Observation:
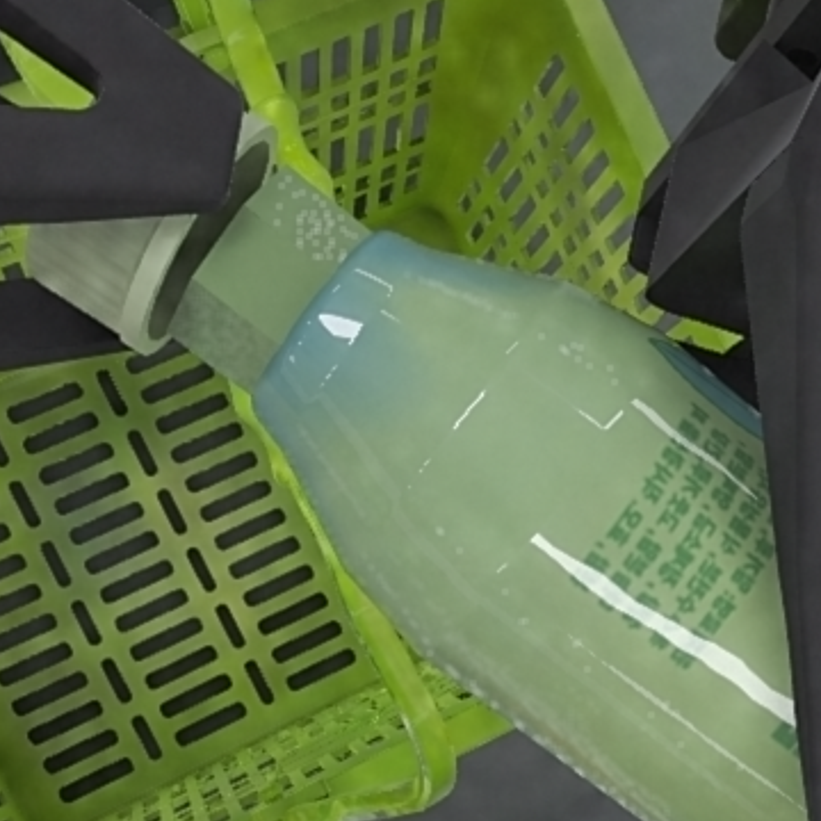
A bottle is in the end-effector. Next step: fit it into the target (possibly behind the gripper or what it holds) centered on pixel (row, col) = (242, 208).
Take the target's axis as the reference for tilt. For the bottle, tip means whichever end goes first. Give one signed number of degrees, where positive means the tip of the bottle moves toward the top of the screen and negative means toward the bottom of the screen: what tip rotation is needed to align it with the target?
-4.9

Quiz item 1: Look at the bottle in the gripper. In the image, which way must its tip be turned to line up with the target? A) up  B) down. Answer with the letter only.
B

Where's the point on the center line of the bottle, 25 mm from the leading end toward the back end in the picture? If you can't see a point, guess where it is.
(394, 382)

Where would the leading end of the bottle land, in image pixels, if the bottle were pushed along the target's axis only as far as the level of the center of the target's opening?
(210, 238)

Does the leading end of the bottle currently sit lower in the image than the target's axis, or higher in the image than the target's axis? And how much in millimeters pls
0.5 mm higher

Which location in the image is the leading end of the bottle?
(230, 251)

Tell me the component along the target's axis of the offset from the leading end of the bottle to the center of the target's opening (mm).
2.8
